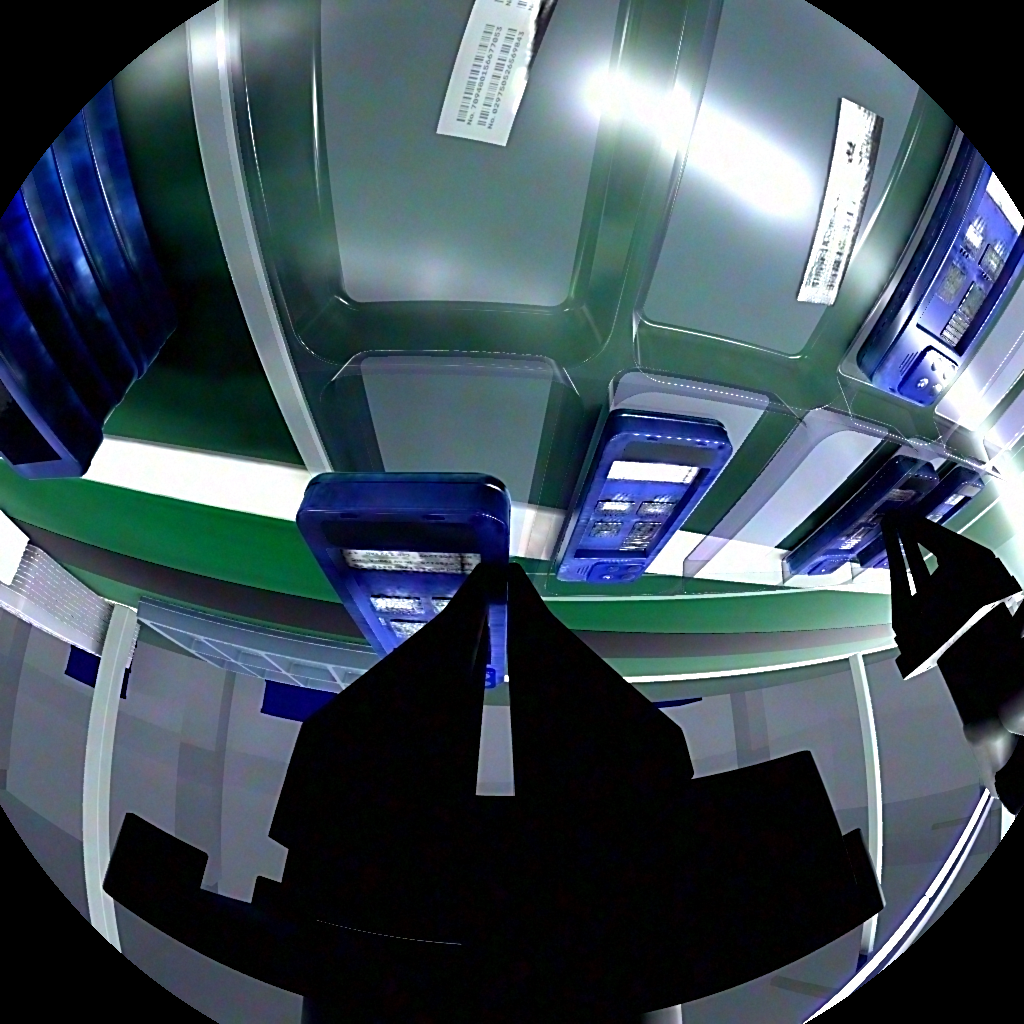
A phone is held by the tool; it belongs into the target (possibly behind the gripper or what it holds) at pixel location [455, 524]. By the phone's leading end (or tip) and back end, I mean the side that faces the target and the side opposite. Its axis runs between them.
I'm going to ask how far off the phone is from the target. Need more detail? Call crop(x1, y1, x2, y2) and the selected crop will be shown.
crop(50, 230, 660, 840)
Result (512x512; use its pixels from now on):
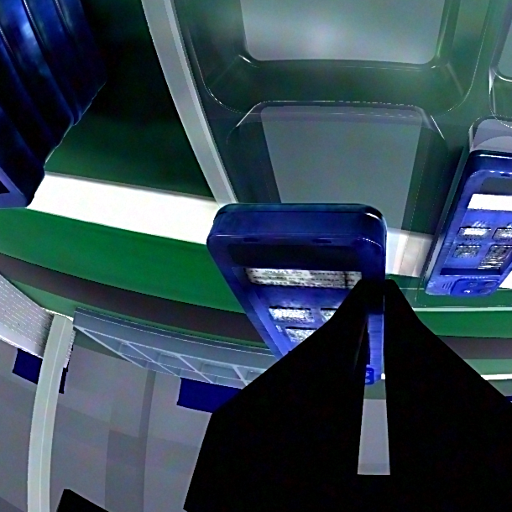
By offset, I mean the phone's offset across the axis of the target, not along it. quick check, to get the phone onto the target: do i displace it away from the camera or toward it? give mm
away from the camera, 8.6 mm
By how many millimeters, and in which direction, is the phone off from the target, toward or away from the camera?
8.6 mm toward the camera
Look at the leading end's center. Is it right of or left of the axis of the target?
left
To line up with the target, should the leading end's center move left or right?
right
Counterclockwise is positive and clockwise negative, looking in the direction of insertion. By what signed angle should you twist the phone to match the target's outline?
-3°
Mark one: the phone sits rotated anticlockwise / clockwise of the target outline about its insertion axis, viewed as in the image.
anticlockwise
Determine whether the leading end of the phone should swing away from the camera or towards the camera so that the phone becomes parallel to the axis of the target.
towards
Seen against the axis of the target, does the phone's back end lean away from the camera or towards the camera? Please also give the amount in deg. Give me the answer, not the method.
towards, 8°
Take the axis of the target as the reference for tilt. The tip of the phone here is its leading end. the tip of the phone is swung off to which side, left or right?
right
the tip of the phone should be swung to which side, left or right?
left
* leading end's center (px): (327, 309)
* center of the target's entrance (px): (340, 247)
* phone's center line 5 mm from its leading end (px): (325, 319)
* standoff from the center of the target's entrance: 37.5 mm
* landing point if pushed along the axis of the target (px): (333, 237)
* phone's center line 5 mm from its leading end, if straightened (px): (326, 320)
